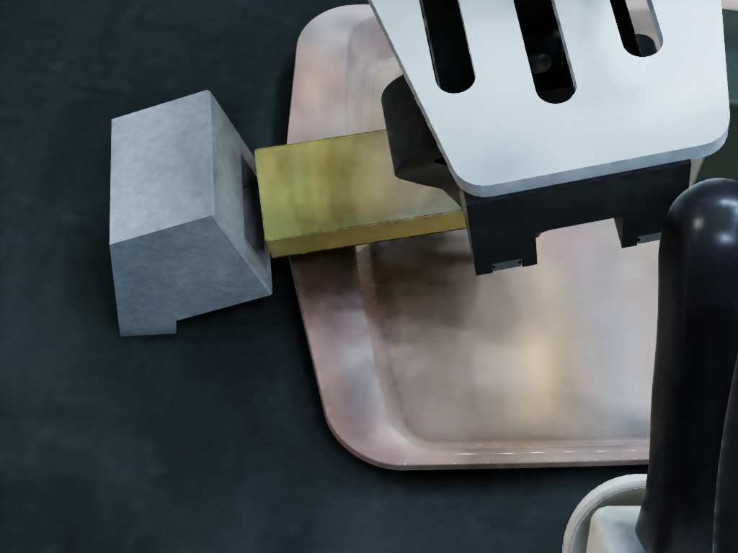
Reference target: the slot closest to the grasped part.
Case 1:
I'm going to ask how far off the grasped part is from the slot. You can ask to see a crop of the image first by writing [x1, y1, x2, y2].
[210, 130, 440, 360]
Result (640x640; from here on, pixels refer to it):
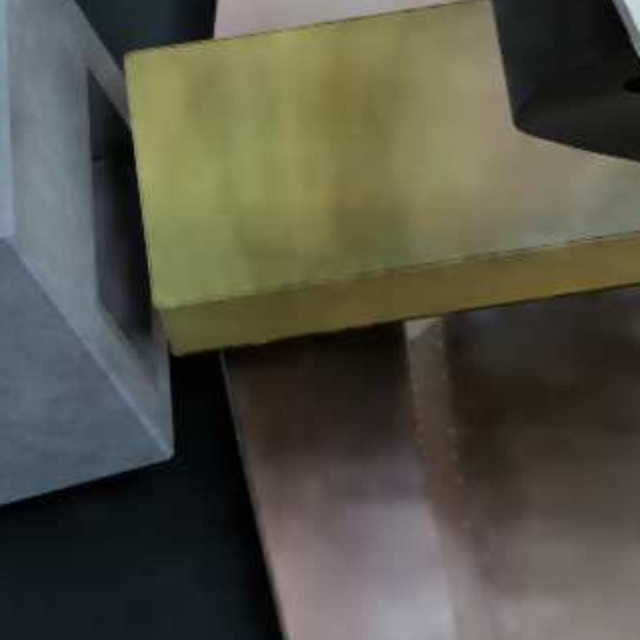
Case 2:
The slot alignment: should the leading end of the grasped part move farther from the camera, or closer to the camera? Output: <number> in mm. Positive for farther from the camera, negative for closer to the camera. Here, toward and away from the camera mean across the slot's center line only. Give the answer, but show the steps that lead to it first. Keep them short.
Leading end at (146, 205), slot at (120, 219)
Gap along the axis ≈ 3.3 mm
Pushed straight in, it lands at (111, 215)
Its miss has a component of 7.3 px closer to the camera
Scale that way ≈ 3.24 px/mm
Offset = 7.3 / 3.24 = 2.3 mm
Final answer: 2.3
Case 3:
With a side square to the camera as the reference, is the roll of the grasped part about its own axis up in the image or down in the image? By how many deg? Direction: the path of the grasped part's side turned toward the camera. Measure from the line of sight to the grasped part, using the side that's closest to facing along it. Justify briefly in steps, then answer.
Across its leading end, its midline runs from (131, 80) to (162, 333)
Square to the camera, that would run from (124, 65) to (168, 344)
So it's rolled about 25° up in the image
Final answer: Up, 25 degrees
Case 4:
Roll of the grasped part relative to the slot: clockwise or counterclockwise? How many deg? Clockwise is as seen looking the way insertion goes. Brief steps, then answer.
Across its leading end, its midline runs from (131, 80) to (162, 333)
Matched to the slot, that would run from (136, 97) to (157, 317)
So it's rolled about 13° counterclockwise
Final answer: Counterclockwise, 13 degrees
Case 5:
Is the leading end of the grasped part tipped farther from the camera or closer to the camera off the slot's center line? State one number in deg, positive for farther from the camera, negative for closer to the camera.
-12
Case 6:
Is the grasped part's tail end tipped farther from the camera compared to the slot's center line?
Yes
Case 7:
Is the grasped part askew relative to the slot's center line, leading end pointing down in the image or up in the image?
Up
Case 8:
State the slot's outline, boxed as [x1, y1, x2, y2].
[86, 63, 155, 377]
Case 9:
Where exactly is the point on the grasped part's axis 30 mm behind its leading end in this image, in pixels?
(487, 152)
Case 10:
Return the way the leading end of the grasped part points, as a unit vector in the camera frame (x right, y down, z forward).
[-0.99, 0.15, 0.01]
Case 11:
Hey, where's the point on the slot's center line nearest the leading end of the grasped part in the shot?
(155, 209)
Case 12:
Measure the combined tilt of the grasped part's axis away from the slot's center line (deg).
14 degrees
